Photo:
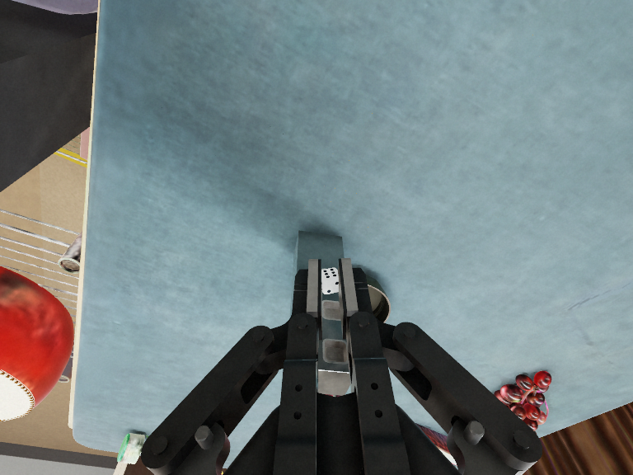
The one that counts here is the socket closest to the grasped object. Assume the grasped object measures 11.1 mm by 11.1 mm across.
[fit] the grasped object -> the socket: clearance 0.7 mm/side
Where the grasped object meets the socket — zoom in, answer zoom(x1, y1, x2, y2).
zoom(260, 250, 360, 350)
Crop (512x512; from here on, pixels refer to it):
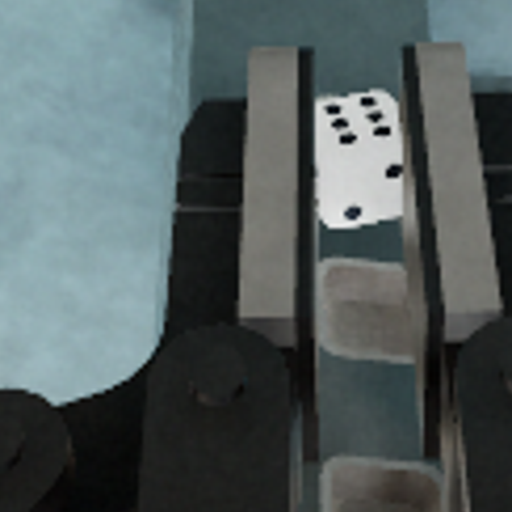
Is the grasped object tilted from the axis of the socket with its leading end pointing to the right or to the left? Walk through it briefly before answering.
Leading end at (358, 197)
10 mm back along its center line: (357, 127)
If it were straight, that would be at (378, 136)
The difference has a component of 22.8 px to the left
At about 9.31 px/mm, that's 22.8 / 9.31 = 2.4 mm
Its tail end leans asin(2.4 / 10) = 14° that way, so its leading end points to the right
Final answer: right
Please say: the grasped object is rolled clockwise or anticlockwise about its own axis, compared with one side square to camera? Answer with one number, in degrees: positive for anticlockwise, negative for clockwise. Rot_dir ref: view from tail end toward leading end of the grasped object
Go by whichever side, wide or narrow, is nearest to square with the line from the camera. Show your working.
Across its leading end, its midline runs from (313, 207) to (404, 187)
Square to the camera, that would run from (311, 197) to (406, 197)
So it's rolled about 17° anticlockwise
Final answer: +17
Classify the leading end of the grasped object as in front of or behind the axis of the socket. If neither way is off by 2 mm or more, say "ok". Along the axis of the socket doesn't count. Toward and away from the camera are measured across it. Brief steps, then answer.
Leading end at (358, 197), socket at (375, 309)
Gap along the axis ≈ 22.1 mm
Pushed straight in, it lands at (319, 318)
Its miss has a component of 28.4 px toward the viewer
Scale that way ≈ 6.61 px/mm
Offset = 28.4 / 6.61 = 4.3 mm
Final answer: in front
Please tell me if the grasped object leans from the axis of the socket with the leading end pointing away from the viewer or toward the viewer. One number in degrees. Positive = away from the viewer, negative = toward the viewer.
-3
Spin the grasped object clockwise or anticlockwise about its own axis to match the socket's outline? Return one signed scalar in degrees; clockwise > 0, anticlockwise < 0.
+14
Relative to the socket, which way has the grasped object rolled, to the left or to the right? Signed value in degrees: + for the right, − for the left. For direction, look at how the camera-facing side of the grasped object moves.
+14
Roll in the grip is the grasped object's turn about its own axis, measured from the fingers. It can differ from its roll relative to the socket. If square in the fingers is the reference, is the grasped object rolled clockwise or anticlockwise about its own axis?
anticlockwise
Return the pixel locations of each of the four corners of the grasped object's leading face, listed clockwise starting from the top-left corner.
(299, 176), (389, 157), (419, 219), (326, 240)
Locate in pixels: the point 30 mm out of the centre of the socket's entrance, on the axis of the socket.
(435, 142)
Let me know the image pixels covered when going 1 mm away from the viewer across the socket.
6.5
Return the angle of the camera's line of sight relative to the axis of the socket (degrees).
40
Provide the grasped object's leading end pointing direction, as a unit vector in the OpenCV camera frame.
[0.03, 0.83, 0.55]
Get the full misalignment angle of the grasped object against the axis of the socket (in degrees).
14
